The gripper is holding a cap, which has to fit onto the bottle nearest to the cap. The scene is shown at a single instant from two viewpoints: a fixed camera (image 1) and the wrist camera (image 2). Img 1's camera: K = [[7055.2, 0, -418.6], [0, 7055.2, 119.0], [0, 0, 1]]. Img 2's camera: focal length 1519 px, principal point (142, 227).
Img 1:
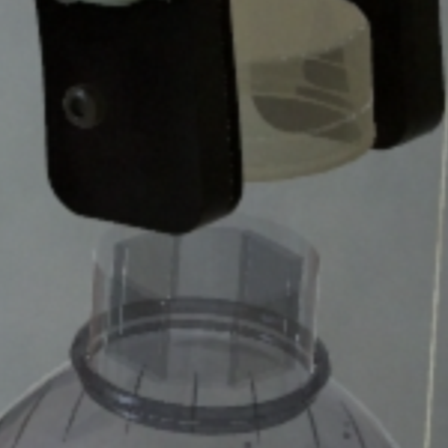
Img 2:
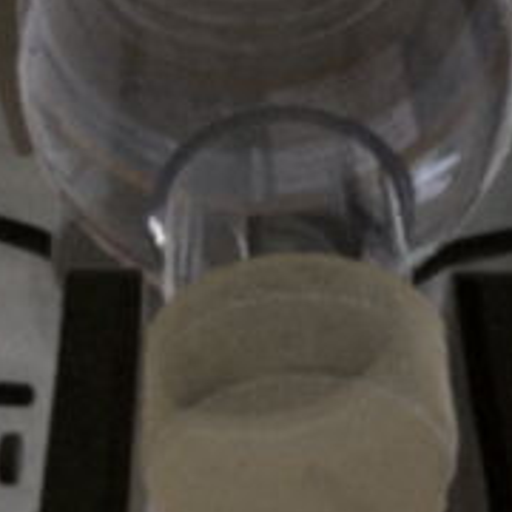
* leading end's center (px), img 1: (246, 136)
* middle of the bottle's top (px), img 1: (206, 266)
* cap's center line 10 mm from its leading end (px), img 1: (245, 48)
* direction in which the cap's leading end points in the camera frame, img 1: [0.04, 0.94, 0.35]
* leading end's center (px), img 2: (294, 366)
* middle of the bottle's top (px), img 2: (286, 285)
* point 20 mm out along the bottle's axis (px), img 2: (297, 422)
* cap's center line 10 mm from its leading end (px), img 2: (299, 452)
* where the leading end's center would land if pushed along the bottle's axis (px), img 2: (284, 252)
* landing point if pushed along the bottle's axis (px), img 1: (236, 278)
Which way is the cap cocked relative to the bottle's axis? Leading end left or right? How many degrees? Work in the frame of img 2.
right, 1 deg
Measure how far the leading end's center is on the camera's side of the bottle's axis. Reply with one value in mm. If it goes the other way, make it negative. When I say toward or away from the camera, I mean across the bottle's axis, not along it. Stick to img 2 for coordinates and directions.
+4.1
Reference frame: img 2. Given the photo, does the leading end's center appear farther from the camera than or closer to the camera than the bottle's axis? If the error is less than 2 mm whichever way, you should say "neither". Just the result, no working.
closer
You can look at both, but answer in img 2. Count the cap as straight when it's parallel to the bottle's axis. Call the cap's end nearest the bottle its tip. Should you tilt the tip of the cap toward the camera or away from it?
away
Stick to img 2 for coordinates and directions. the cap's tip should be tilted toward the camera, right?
no
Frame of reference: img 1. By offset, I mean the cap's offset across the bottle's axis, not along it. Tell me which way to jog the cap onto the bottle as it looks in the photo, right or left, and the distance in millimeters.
Left, 3.3 millimeters
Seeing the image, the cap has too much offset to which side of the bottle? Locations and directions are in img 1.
The right
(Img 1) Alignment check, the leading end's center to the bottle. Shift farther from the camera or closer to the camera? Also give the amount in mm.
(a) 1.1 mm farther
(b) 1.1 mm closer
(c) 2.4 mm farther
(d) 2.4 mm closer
c
